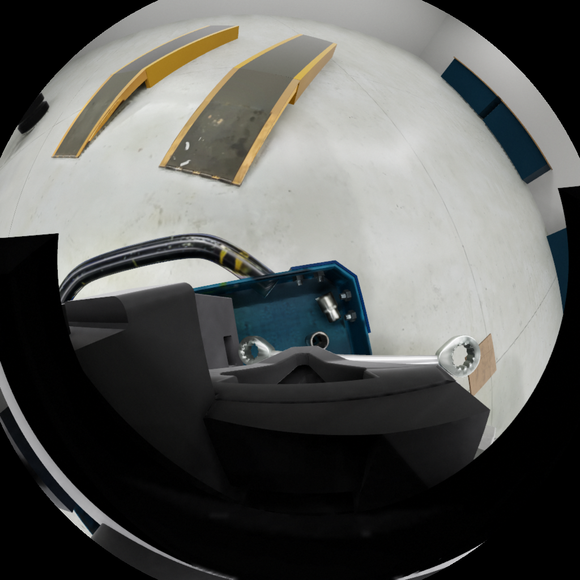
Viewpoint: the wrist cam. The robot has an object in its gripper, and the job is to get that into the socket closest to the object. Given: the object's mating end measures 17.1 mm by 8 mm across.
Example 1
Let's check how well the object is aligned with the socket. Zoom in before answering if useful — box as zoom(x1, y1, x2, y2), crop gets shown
zoom(180, 290, 280, 390)
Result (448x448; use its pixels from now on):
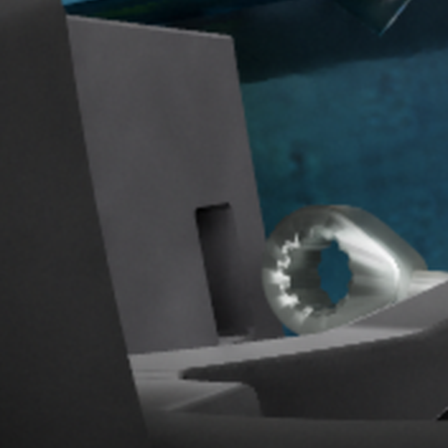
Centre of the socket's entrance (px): [225, 273]
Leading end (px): [277, 265]
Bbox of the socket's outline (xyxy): [193, 202, 256, 348]
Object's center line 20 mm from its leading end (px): [412, 280]
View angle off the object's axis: 54°
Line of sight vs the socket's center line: 57°
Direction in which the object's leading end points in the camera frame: [-0.92, 0.04, 0.40]
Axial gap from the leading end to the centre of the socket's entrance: 8.4 mm
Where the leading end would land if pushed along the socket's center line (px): [224, 272]
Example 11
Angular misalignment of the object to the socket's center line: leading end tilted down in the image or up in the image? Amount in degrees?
Up, 11°
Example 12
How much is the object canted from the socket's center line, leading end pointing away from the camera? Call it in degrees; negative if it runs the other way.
7
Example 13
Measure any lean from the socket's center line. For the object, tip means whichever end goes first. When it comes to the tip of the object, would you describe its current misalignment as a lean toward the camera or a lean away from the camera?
Away
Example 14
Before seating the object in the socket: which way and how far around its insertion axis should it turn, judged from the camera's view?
counterclockwise 8°
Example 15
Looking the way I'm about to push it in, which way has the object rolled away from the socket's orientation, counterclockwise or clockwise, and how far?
Clockwise, 8°.
